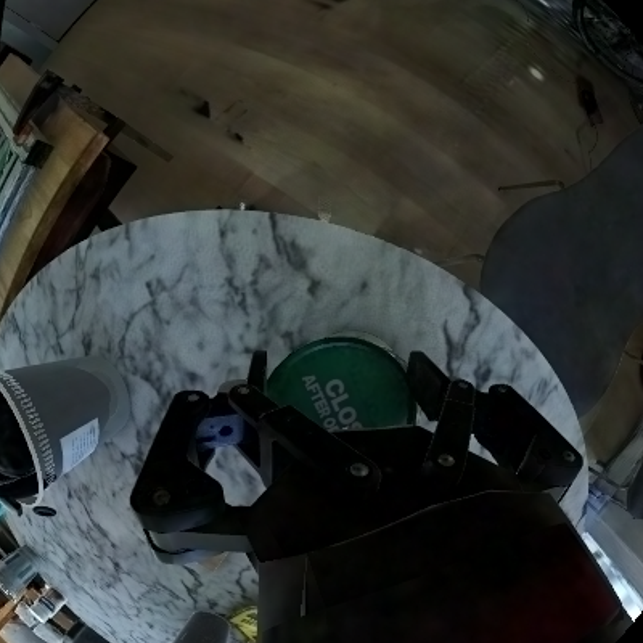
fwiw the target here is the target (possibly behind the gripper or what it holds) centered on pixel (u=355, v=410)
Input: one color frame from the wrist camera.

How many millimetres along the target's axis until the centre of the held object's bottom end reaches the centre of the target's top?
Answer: Hard to tell at this size: probably 19 to 40 mm. A closer look would settle it.

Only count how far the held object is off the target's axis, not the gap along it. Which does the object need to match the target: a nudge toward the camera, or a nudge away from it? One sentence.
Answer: It needs a nudge away from the camera.

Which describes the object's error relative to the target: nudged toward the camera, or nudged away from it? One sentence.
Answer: It's nudged toward the camera.
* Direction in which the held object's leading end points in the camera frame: [-0.01, 0.06, 1.00]

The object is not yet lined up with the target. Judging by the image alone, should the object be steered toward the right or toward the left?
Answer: Toward the right

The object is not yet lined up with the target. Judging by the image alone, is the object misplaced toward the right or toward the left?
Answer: Toward the left
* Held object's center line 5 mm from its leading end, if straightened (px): (337,421)

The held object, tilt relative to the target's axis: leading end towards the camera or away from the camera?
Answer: Away

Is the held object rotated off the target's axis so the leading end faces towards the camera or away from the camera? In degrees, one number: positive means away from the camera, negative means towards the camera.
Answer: +9

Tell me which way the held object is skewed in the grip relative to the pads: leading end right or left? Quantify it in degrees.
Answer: Unclear from this view: somewhere between 13 deg left and 16 deg right. A closer look or another angle would help.
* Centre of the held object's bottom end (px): (338,417)
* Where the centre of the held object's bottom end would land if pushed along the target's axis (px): (338,403)
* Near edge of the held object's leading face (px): (330,337)

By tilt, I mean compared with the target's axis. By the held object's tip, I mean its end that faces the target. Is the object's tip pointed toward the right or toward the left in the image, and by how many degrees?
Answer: Toward the left, 12°

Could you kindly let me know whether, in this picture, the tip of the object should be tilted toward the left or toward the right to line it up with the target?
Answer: The tip should be tilted toward the right.
